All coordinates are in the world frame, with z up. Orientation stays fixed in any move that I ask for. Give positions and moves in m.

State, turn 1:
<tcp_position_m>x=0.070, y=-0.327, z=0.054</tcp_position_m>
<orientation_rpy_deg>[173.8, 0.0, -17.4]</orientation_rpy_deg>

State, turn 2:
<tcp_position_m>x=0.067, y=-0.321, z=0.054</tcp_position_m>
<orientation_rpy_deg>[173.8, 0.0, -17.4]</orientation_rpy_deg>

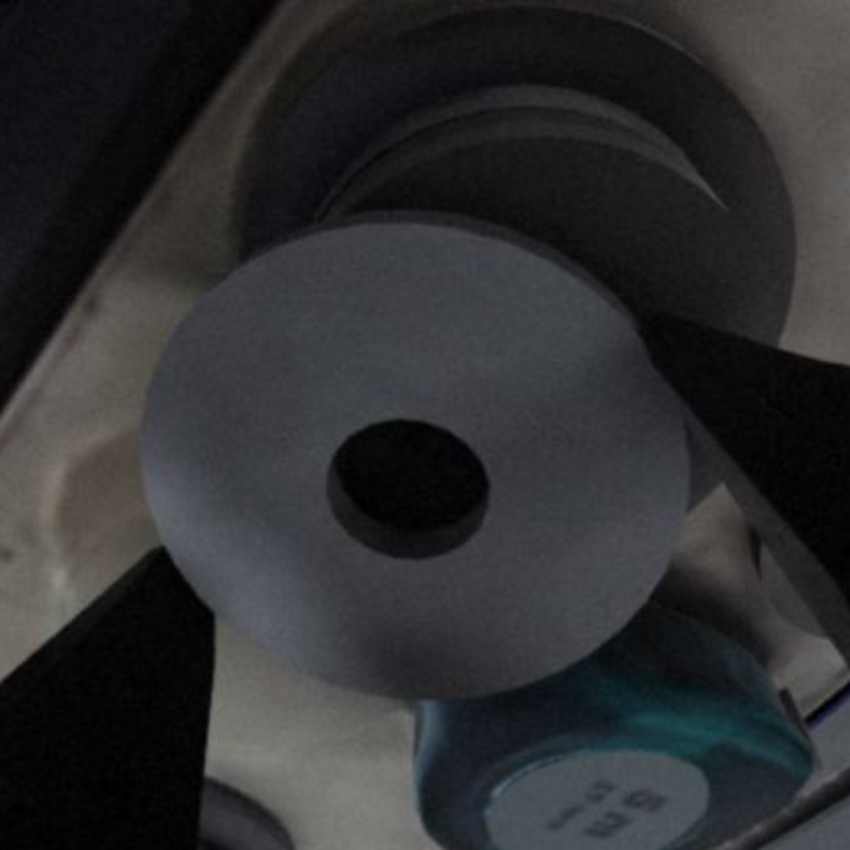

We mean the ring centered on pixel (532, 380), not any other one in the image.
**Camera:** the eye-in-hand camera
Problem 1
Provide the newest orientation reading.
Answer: [173.8, 0.0, -17.4]
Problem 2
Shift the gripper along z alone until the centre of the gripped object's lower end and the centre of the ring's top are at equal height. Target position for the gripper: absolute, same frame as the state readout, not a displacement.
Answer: x=0.067, y=-0.321, z=0.044
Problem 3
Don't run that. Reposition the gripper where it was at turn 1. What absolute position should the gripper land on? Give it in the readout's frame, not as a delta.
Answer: x=0.070, y=-0.327, z=0.054
